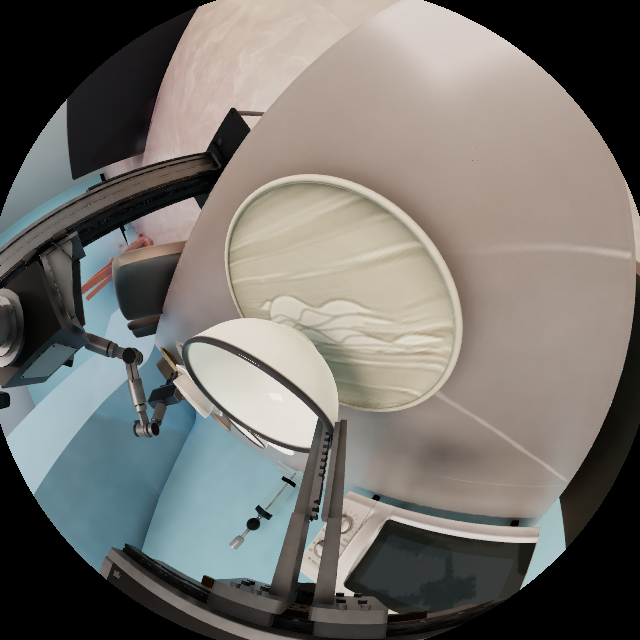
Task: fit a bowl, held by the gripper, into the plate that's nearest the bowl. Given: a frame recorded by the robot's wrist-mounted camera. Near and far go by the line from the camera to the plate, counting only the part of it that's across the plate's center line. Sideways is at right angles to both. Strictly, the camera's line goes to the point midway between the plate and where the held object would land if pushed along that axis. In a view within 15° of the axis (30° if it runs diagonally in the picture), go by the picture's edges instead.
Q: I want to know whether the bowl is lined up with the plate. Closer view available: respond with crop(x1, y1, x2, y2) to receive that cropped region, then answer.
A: crop(190, 100, 570, 480)
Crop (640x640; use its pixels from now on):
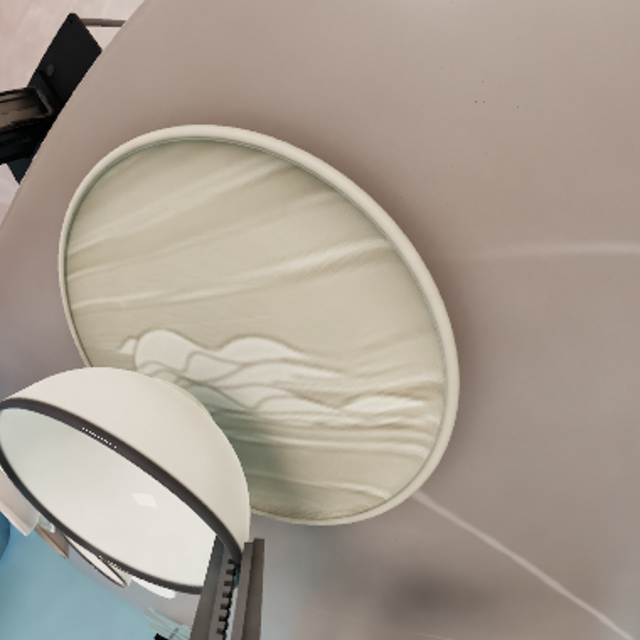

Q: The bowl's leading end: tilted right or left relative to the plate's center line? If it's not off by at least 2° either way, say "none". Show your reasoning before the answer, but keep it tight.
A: Leading end at [169, 418]
50 mm back along its center line: [111, 502]
If it were straight, that would be at [95, 493]
The difference has a component of 17.4 px right
At about 2.52 px/mm, that's 17.4 / 2.52 = 6.9 mm
Its tail end leans asin(6.9 / 50) = 8° that way, so its leading end points left
=> Left

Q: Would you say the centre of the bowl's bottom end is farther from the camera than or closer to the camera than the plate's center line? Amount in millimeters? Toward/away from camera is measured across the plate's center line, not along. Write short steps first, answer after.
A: Leading end at [169, 418], plate at [209, 374]
Gap along the axis ≈ 15.7 mm
Pushed straight in, it lands at [189, 398]
Its miss has a component of 31.0 px farther from the camera
Scale that way ≈ 1.27 px/mm
Offset = 31.0 / 1.27 = 24.4 mm
=> 24.4 mm farther

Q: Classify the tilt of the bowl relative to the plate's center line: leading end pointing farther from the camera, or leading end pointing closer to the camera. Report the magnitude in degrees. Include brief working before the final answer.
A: If it were straight, the bowl would be seen about 61° from end-on
It's seen about 54° from end-on
Its tail end leans 61 - 54 = 7° closer to the camera, so its leading end points farther from the camera
=> 7° farther

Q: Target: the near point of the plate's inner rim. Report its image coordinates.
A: [368, 214]

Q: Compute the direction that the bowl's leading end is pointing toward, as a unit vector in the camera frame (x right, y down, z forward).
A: [0.38, -0.59, 0.72]

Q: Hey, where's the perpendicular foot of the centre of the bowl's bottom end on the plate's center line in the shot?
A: [188, 396]
